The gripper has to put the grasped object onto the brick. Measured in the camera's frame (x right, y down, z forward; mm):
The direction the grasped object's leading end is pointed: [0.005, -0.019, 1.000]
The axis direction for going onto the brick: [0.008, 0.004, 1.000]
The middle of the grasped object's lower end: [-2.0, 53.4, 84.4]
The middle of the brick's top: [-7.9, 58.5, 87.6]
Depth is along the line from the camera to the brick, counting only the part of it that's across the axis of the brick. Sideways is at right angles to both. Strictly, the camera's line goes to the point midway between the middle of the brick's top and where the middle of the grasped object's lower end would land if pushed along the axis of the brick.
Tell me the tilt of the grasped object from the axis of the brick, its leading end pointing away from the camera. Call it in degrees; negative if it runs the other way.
-1

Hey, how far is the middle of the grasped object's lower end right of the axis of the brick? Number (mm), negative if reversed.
5.4

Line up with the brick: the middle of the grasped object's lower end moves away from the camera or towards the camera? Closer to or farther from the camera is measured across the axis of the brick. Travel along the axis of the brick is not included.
away
